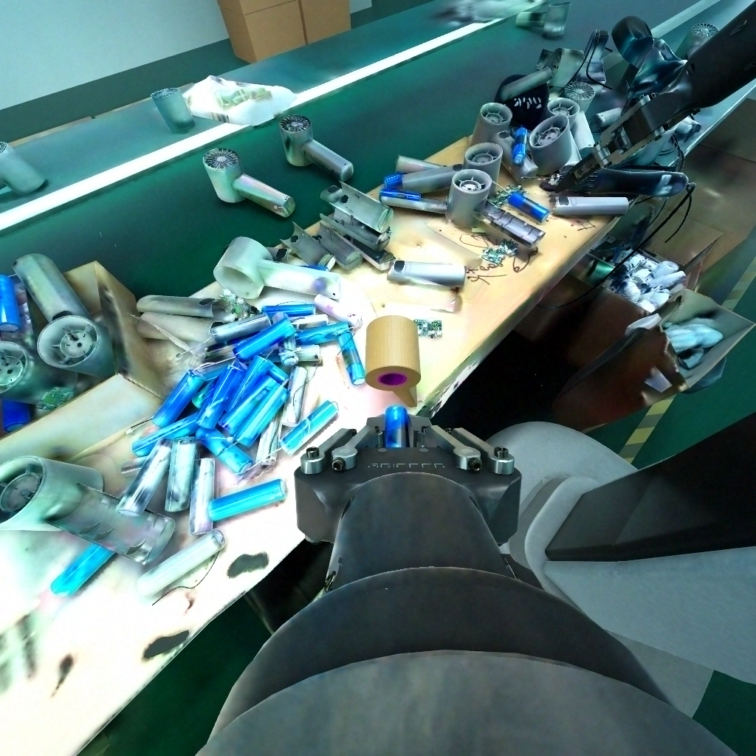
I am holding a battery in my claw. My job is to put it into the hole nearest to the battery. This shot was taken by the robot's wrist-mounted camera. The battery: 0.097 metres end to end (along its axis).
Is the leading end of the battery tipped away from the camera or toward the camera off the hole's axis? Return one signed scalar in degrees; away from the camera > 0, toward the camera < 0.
14.6
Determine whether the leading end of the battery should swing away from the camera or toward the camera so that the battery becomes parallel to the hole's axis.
toward
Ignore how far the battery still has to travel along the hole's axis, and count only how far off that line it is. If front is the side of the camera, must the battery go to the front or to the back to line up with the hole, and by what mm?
To the back, 3.3 mm.
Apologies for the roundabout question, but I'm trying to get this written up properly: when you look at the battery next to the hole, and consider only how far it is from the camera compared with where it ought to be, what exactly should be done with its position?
Move it farther from the camera
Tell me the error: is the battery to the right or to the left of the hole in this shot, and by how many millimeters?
To the right, 2.4 millimeters
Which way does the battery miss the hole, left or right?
right
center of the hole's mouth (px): (392, 379)
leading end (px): (396, 411)
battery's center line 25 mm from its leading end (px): (396, 438)
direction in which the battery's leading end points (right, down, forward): [0.02, -0.75, 0.66]
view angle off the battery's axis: 55.2 deg
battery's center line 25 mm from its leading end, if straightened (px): (396, 442)
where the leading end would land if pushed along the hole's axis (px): (395, 378)
